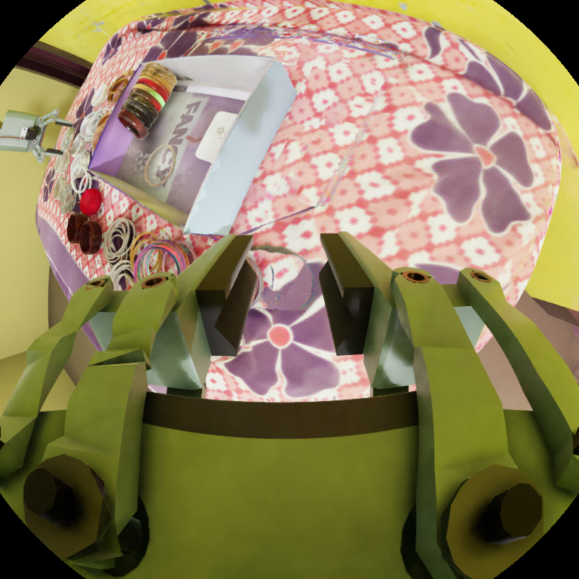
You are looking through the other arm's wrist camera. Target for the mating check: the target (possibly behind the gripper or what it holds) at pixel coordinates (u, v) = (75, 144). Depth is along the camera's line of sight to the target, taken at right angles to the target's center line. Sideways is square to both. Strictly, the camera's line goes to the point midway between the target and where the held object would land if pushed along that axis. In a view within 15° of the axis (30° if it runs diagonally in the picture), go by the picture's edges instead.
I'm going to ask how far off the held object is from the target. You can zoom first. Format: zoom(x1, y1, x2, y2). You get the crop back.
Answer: zoom(30, 90, 130, 190)
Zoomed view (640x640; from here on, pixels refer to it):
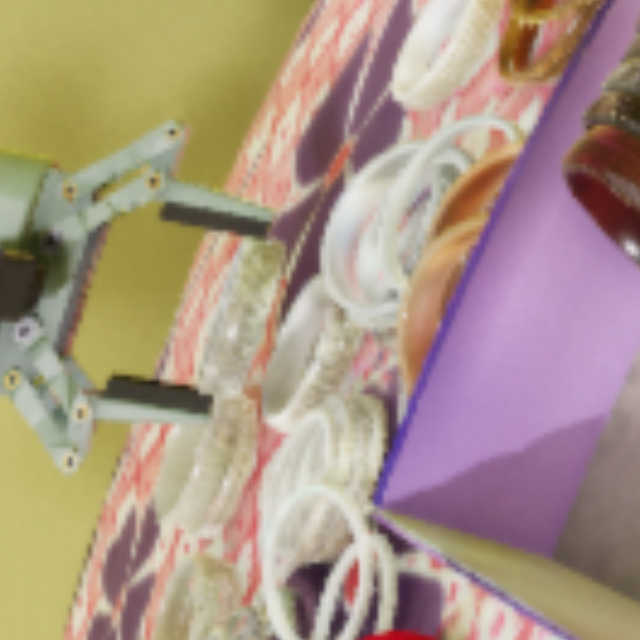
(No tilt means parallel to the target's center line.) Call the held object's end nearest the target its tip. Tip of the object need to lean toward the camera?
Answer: No
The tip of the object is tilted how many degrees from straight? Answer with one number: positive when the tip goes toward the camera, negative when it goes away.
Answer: +12°
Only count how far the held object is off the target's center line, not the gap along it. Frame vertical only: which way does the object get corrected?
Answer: Toward the bottom
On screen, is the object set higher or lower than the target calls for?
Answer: higher
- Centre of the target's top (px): (294, 347)
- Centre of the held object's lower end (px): (259, 320)
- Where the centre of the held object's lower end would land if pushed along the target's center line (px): (287, 327)
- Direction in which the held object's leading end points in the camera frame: [0.48, -0.09, 0.87]
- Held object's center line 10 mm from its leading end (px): (238, 316)
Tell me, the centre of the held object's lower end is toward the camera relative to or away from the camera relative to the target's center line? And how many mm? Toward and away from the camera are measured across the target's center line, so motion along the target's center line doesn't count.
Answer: Hard to tell from this view: probably between 4.0 mm toward and 25.0 mm away. A closer look or another angle would help.
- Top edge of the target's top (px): (324, 270)
